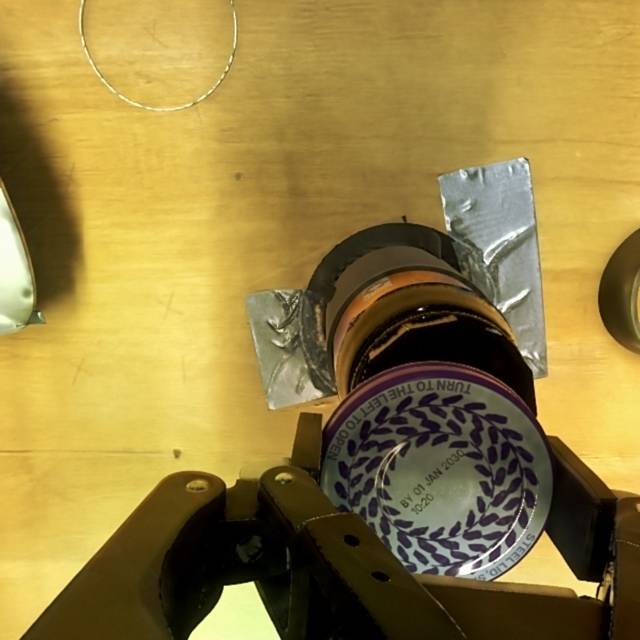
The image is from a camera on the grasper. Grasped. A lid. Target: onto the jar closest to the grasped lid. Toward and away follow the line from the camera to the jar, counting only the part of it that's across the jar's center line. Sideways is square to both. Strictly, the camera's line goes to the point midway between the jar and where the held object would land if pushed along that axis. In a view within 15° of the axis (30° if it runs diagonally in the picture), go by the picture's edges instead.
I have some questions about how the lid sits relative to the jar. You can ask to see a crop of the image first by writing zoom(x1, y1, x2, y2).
zoom(250, 250, 610, 610)
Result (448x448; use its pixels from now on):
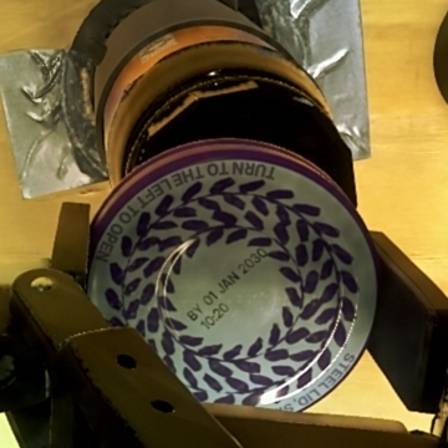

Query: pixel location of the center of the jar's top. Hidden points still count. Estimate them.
(243, 198)

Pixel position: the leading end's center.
(223, 278)

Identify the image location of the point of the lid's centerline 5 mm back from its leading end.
(227, 288)

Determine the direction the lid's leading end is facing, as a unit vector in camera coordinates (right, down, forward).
[0.03, -0.18, 0.98]

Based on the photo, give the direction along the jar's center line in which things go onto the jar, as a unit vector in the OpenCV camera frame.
[0.02, -0.23, 0.97]

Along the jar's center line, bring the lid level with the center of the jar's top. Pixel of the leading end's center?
(206, 230)

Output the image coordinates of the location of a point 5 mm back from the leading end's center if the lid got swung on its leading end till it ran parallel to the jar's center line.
(227, 289)

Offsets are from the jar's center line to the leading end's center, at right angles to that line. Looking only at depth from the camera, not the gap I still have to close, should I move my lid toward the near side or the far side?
Toward the near side.

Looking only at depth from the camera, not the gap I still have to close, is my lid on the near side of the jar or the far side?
It's on the far side.

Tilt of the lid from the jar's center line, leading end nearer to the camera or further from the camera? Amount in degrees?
further, 3°

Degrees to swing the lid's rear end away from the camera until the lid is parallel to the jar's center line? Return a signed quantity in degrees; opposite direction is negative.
3

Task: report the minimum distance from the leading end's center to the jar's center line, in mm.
12.9 mm
